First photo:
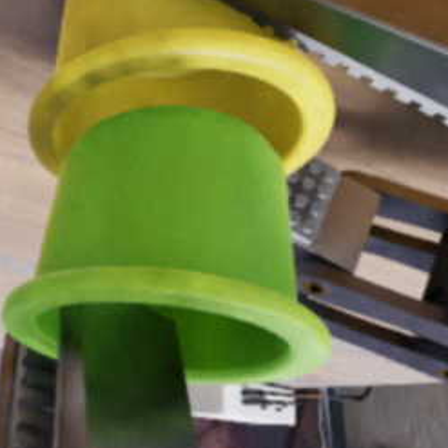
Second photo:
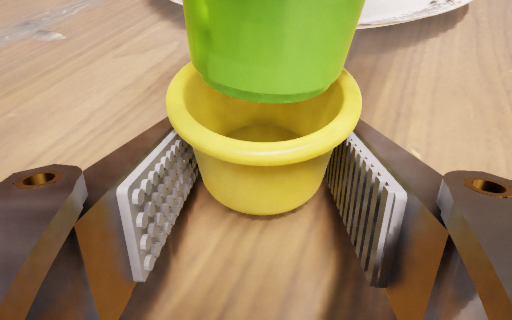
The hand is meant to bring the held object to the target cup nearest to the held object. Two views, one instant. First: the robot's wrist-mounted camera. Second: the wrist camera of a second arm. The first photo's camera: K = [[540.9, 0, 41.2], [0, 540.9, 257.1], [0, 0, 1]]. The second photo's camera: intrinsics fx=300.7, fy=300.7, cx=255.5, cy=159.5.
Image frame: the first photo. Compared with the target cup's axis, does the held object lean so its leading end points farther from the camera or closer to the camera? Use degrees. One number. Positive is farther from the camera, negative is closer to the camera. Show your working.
If it were straight, the held object would be seen about 62° from end-on
It's seen about 56° from end-on
Its tail end leans 62 - 56 = 6° closer to the camera, so its leading end points farther from the camera
Answer: 6
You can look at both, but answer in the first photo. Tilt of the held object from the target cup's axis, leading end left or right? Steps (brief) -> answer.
Leading end at (168, 169)
30 mm back along its center line: (156, 323)
If it were straight, that would be at (169, 328)
The difference has a component of 13.1 px left
At about 6.17 px/mm, that's 13.1 / 6.17 = 2.1 mm
Its tail end leans asin(2.1 / 30) = 4° that way, so its leading end points right
Answer: Right
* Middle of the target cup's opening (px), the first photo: (171, 148)
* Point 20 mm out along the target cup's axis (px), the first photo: (171, 247)
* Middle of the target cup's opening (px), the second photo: (263, 85)
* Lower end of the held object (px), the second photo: (265, 68)
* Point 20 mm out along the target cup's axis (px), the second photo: (264, 11)
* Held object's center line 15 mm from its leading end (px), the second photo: (270, 9)
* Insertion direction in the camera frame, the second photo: [0.00, 0.68, 0.73]
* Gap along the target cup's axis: 4.7 mm
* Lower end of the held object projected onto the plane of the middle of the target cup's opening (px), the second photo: (265, 84)
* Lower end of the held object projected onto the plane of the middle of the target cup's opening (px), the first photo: (168, 146)
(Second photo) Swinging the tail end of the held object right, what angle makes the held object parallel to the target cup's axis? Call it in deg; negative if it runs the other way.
-4
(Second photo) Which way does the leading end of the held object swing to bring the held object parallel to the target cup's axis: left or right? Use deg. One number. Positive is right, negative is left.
4
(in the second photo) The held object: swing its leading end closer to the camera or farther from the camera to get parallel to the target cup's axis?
Farther
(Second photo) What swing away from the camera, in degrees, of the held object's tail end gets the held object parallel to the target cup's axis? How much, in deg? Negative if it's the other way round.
-6
